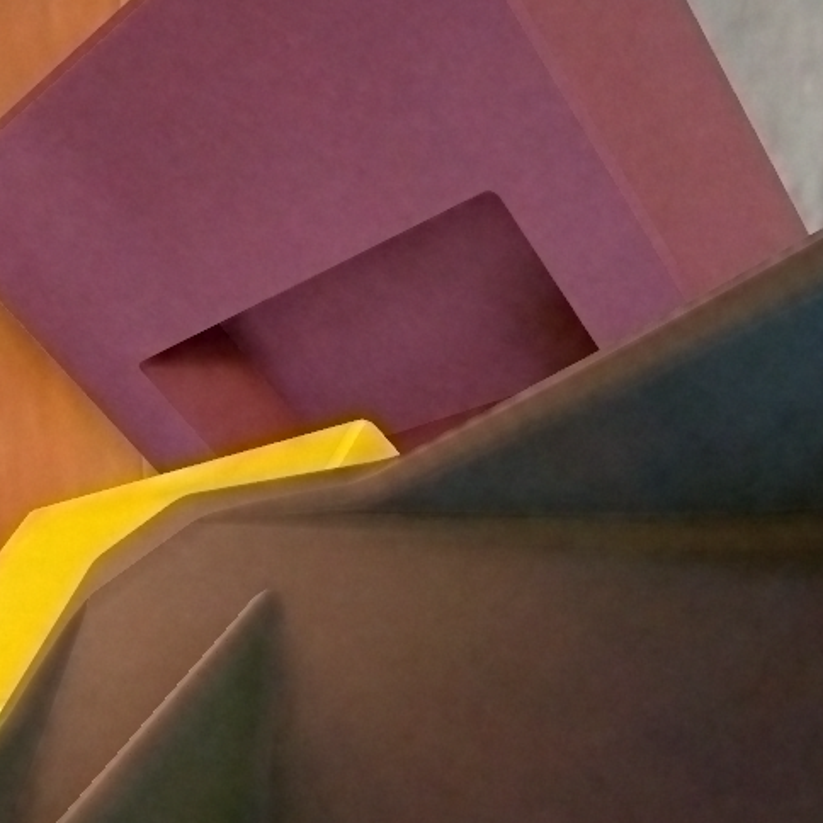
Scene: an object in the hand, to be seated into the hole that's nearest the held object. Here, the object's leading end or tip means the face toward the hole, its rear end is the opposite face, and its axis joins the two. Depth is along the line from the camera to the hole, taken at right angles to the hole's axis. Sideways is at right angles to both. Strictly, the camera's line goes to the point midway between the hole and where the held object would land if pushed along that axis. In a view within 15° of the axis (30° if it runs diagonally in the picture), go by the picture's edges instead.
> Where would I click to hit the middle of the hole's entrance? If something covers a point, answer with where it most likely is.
[364, 393]

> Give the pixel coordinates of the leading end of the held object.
[261, 560]

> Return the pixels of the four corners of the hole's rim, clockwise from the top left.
[135, 364], [493, 186], [651, 429], [280, 528]

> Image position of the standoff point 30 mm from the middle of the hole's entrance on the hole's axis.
[254, 563]

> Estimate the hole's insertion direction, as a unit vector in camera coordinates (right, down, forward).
[0.43, -0.71, 0.55]

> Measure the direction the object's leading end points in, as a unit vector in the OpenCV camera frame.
[0.44, -0.77, 0.47]

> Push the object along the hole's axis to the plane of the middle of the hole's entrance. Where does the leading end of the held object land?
[388, 363]

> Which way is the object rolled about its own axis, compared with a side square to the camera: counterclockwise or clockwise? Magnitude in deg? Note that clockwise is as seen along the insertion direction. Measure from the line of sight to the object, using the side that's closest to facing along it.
27.4 degrees clockwise

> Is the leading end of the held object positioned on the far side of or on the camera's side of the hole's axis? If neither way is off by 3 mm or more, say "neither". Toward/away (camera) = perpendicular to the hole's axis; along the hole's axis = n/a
camera's side

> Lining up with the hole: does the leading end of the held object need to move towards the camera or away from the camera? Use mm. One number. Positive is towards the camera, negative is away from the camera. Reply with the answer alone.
-7

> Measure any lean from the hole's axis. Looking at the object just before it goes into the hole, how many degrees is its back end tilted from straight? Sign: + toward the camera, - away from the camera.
-5.9°

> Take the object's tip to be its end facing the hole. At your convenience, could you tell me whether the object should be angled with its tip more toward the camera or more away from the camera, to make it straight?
Away

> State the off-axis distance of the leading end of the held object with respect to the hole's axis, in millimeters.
7
